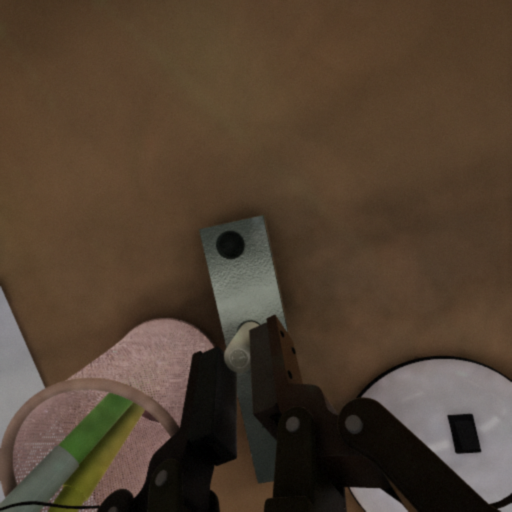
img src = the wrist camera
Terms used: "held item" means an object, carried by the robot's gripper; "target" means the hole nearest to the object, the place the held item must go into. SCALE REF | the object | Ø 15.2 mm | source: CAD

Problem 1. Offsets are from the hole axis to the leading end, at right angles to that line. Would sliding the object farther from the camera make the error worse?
No
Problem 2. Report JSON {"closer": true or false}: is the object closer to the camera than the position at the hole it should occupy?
{"closer": true}
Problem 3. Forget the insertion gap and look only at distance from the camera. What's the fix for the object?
Move it away from the camera.
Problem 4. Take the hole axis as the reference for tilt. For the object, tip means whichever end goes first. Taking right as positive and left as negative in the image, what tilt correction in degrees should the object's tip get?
-5°
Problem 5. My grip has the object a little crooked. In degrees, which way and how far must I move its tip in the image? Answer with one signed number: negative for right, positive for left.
5°
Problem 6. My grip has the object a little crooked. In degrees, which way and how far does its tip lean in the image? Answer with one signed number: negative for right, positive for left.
-5°
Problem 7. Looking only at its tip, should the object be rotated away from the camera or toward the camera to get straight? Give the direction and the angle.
Toward the camera, 2°
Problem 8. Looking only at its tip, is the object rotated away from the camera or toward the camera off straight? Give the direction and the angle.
Away from the camera, 2°
